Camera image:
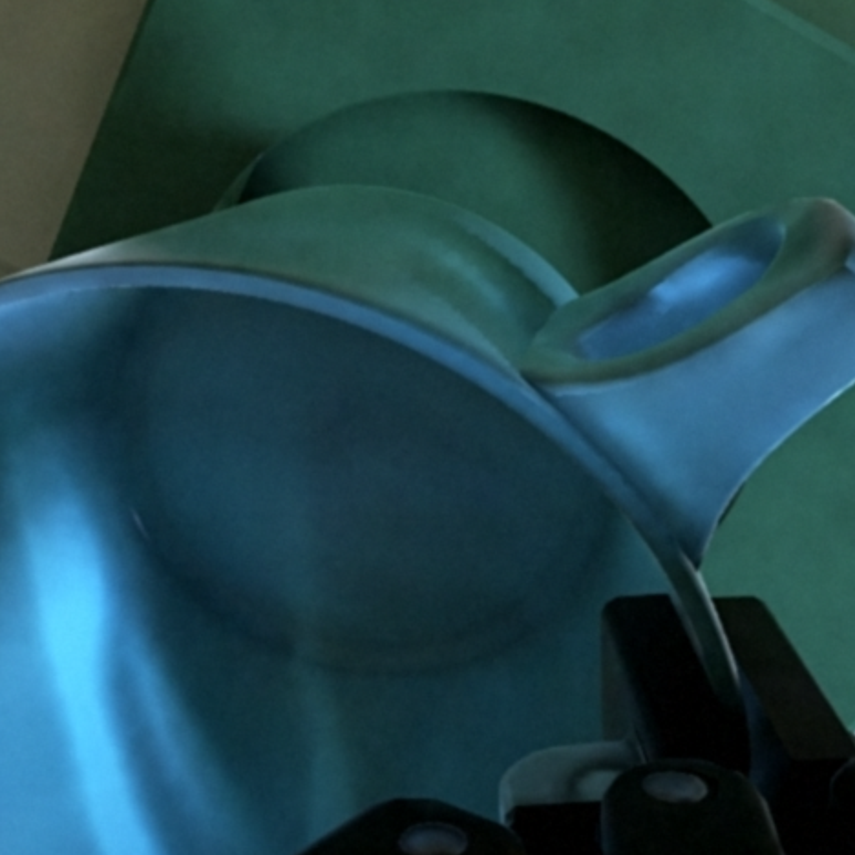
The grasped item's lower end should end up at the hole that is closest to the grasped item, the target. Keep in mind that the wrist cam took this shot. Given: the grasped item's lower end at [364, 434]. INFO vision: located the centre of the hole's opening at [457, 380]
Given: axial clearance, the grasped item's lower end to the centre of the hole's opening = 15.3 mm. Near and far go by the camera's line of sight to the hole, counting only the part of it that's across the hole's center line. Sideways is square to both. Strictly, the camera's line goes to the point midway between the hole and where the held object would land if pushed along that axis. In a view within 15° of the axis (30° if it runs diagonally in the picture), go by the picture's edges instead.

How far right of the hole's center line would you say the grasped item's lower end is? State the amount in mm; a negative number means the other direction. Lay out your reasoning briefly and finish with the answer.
Leading end at [364, 434], hole at [457, 380]
Gap along the axis ≈ 15.3 mm
Pushed straight in, it lands at [398, 377]
Its miss has a component of 53.6 px left
Scale that way ≈ 7.62 px/mm
Offset = 53.6 / 7.62 = 7.0 mm
Final answer: -7.0

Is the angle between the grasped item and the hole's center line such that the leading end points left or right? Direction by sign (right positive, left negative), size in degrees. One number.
-3

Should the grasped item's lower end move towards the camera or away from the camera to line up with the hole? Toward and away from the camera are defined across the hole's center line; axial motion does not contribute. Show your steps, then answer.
Leading end at [364, 434], hole at [457, 380]
Gap along the axis ≈ 15.3 mm
Pushed straight in, it lands at [398, 377]
Its miss has a component of 25.6 px away from the camera
Scale that way ≈ 6.54 px/mm
Offset = 25.6 / 6.54 = 3.9 mm
Final answer: towards

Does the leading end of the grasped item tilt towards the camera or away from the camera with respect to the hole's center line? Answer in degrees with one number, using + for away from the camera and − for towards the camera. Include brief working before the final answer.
If it were straight, the grasped item would be seen about 35° from end-on
It's seen about 31° from end-on
Its tail end leans 35 - 31 = 4° towards the camera, so its leading end points away from the camera
Final answer: 4
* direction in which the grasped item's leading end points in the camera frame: [0.27, -0.54, 0.80]
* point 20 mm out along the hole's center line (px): [416, 457]
